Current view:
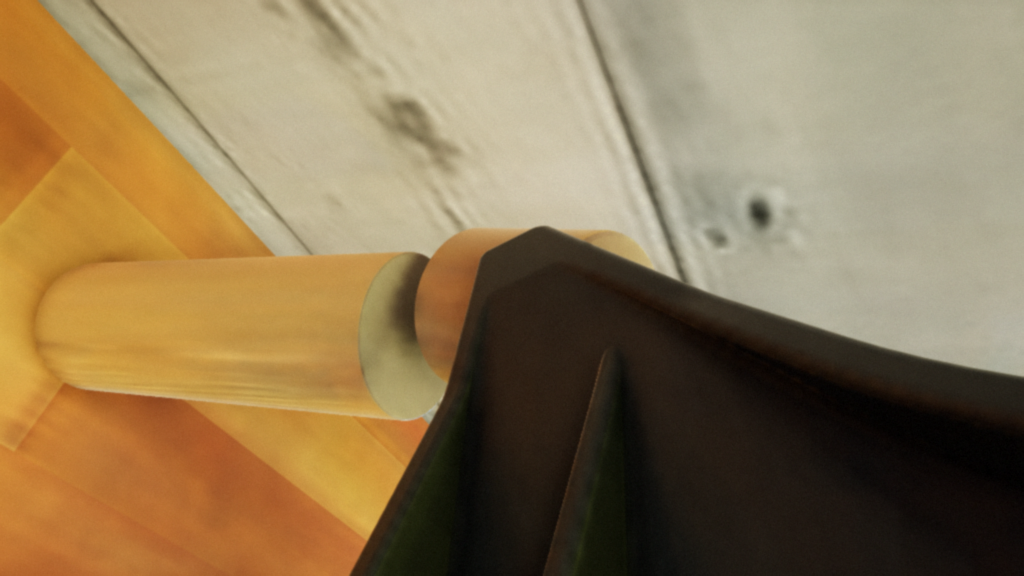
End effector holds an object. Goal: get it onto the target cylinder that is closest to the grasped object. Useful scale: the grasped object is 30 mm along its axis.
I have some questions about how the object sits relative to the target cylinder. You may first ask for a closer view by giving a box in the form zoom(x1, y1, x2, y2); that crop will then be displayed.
zoom(250, 100, 630, 480)
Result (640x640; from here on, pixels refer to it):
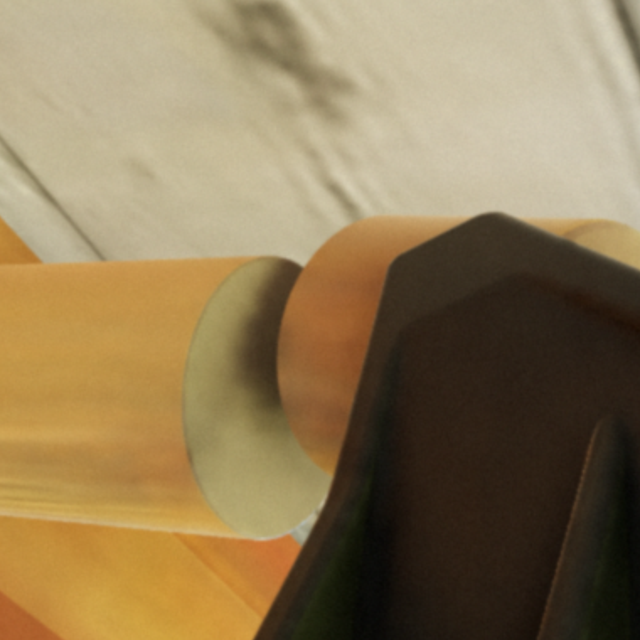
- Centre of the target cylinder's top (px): (277, 397)
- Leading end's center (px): (387, 351)
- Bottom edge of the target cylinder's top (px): (273, 541)
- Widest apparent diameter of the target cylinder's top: 285 px
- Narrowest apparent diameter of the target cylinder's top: 169 px
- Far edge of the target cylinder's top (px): (355, 396)
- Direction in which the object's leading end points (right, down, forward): [-0.69, -0.07, 0.72]
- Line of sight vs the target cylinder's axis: 53.6°
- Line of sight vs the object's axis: 41.8°
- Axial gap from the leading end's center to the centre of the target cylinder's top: 9.4 mm
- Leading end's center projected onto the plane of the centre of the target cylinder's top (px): (314, 351)
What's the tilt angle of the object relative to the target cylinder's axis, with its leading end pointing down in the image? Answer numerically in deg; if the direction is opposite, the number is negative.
-5.1
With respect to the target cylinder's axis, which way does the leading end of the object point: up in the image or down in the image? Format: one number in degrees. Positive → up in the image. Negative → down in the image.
5.1
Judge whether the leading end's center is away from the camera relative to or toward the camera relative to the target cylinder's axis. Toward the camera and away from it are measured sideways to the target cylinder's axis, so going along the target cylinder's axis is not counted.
Away
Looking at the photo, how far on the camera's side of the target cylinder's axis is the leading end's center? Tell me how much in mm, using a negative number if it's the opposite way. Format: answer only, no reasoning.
-6.5
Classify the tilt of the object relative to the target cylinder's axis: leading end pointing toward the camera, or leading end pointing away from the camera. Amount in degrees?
16.8° away
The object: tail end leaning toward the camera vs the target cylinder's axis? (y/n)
Yes
